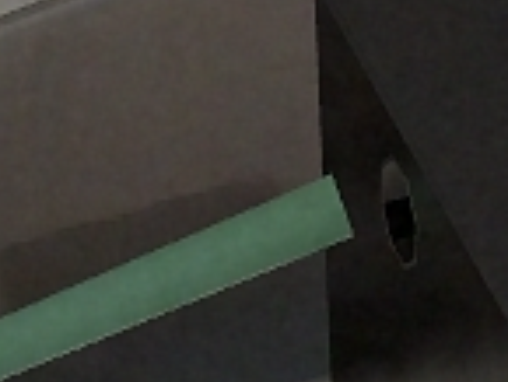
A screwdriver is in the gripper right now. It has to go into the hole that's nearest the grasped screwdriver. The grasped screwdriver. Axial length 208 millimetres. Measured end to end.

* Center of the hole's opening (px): (398, 214)
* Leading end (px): (344, 205)
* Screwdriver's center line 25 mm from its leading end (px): (36, 333)
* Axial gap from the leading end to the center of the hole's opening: 3.6 mm
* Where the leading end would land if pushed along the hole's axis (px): (393, 192)
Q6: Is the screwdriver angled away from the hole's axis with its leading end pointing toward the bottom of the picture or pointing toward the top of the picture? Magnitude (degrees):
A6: Up, 8.0°
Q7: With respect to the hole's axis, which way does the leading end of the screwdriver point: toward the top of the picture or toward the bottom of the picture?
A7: Up
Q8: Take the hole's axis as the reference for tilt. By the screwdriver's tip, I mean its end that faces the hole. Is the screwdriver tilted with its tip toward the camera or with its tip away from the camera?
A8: It's tilted 9.0° with its tip toward the camera.
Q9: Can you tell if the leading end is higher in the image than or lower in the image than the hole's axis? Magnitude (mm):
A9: Higher, 1.7 mm
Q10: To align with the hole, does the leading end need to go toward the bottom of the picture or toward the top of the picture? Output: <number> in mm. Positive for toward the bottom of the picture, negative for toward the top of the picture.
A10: 1.7
